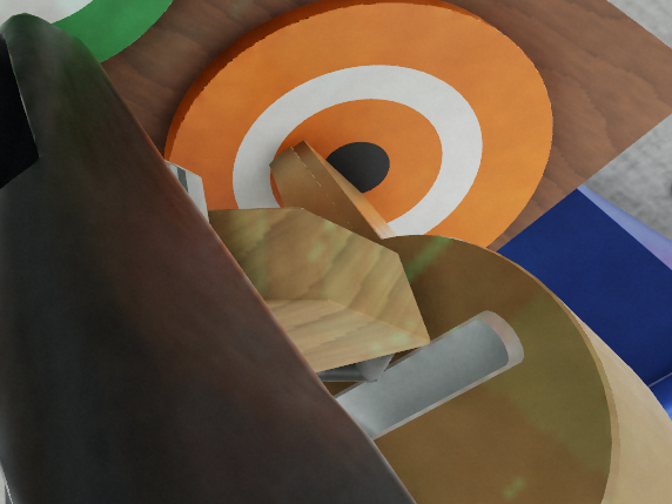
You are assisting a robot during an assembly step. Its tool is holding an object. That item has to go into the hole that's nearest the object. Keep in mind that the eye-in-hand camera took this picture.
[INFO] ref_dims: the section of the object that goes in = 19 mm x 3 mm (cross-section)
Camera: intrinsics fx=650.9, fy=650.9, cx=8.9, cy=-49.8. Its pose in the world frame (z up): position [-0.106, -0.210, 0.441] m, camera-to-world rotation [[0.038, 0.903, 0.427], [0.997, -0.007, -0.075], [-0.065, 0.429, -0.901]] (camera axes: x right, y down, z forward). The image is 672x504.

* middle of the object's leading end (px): (374,368)
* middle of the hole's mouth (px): (413,383)
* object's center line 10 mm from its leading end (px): (316,347)
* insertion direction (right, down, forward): [0.73, 0.64, 0.25]
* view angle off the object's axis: 33.2 degrees
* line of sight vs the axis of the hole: 33.5 degrees
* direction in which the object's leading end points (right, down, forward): [0.82, 0.45, 0.35]
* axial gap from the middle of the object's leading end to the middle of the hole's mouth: 2.3 mm
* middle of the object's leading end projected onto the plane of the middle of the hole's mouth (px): (386,378)
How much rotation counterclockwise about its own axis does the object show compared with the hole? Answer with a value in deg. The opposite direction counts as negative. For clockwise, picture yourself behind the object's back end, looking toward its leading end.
-16.8
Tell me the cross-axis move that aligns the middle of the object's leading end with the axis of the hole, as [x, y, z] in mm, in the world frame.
[-1.8, 1.8, 1.6]
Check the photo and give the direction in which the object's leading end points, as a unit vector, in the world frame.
[0.59, 0.79, -0.17]
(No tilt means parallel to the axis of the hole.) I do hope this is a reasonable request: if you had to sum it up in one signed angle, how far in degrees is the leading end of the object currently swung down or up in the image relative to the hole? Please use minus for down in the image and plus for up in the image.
+12.4°
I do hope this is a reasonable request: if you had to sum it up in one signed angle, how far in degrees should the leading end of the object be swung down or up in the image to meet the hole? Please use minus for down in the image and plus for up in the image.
-12.4°
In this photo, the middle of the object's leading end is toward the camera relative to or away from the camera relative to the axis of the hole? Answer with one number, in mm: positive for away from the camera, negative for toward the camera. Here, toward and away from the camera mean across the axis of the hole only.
2.6
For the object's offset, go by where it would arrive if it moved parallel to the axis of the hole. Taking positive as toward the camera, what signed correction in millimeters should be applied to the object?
+2.6 mm
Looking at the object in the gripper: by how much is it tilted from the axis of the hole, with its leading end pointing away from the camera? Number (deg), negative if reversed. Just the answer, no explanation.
4.7
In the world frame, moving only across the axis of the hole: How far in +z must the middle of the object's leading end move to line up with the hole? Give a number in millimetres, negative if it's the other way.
1.6
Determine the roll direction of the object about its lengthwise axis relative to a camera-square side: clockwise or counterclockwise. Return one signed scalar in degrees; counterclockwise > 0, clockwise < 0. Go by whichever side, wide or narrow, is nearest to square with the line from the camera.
27.8
